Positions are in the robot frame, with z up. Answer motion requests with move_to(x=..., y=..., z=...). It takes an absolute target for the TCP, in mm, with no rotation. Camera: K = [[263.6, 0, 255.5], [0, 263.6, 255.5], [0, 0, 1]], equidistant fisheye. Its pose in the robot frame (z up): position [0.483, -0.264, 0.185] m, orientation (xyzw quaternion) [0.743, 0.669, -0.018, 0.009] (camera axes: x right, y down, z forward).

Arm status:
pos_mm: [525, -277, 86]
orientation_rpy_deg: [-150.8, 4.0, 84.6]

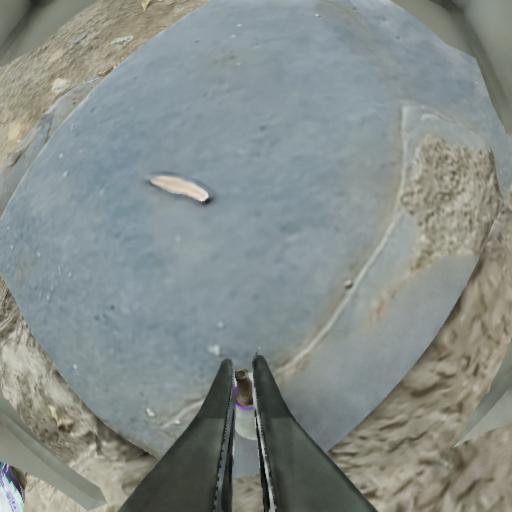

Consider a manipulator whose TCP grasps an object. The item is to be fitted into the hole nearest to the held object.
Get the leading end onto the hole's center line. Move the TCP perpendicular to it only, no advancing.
move_to(x=521, y=-279, z=79)
